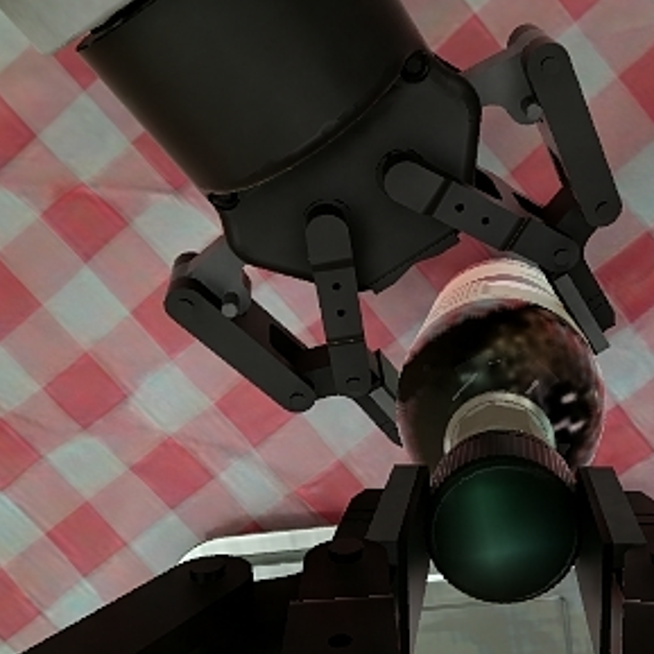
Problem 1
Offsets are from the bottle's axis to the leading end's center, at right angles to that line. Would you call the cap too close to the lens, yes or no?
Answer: Yes
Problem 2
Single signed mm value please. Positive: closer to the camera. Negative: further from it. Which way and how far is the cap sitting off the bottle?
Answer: 4.3
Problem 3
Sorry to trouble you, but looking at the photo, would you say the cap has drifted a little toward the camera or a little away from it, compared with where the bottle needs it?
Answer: toward
